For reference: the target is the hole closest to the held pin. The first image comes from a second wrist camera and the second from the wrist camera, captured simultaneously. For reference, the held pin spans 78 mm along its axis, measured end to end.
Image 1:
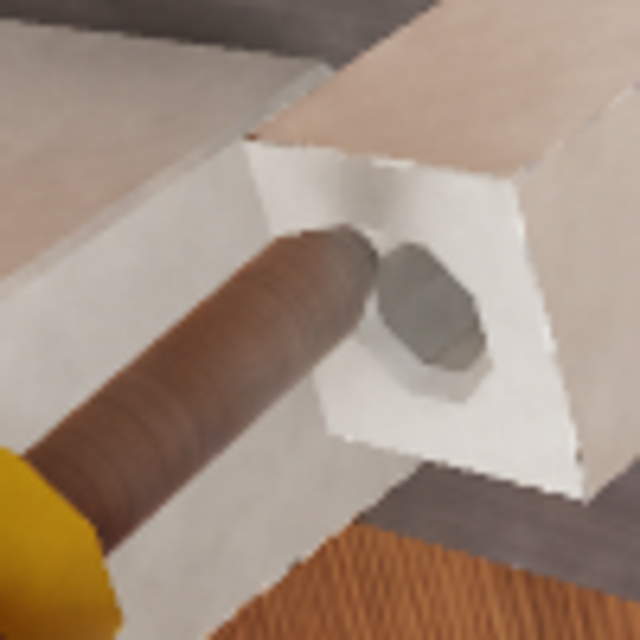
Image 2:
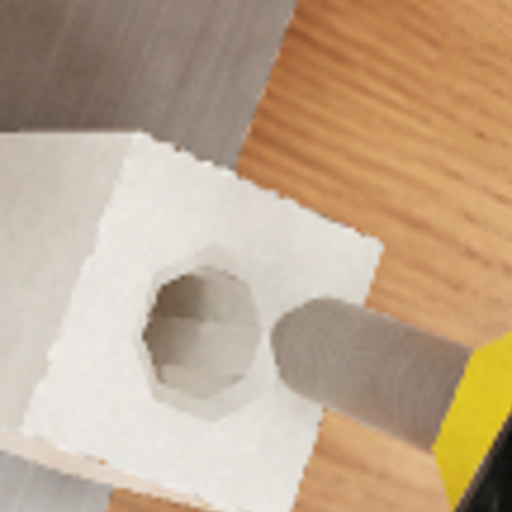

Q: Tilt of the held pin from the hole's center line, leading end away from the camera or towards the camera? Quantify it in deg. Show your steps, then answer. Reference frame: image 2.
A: If it were straight, the held pin would be seen about 30° from end-on
It's seen about 29° from end-on
Its tail end leans 30 - 29 = 1° towards the camera, so its leading end points away from the camera
=> Away, 1°

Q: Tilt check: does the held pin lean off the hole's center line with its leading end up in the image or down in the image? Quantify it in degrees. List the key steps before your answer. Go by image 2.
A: Leading end at (292, 335)
20 mm back along its center line: (420, 388)
If it were straight, that would be at (432, 353)
The difference has a component of 35.6 px down in the image
At about 14.23 px/mm, that's 35.6 / 14.23 = 2.5 mm
Its tail end leans asin(2.5 / 20) = 7° that way, so its leading end points up in the image
=> Up, 7°

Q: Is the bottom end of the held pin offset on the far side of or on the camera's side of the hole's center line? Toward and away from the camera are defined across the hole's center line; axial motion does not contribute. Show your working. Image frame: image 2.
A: Image 2: leading end at (292, 335), hole at (213, 333)
Image 1: leading end at (354, 250), hole at (412, 317)
Let g be the gap along the axis, d the offset away from image 2's camera, and s the offset downward in image 2
s ≈ -0.6 mm
In image 2 it looks 6.1 mm out along the axis: 0.47 g + 0.88 d = 6.1
In image 1 it looks 0.4 mm out along the axis: 0.81 g - 0.22 d - 0.55 s = 0.4
Solving: g = 1.7 mm, d = 6.0 mm
=> Far side
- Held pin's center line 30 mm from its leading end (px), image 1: (75, 496)
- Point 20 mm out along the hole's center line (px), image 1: (209, 473)
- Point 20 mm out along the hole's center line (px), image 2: (347, 351)
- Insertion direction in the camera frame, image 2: [-0.61, 0.05, 0.79]
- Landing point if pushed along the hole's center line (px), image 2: (281, 334)
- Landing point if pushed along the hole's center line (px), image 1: (371, 238)

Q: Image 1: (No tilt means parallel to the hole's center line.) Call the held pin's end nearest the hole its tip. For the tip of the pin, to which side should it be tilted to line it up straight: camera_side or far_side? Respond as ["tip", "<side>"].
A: ["tip", "camera_side"]

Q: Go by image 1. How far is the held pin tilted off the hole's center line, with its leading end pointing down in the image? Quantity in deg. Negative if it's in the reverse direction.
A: -4
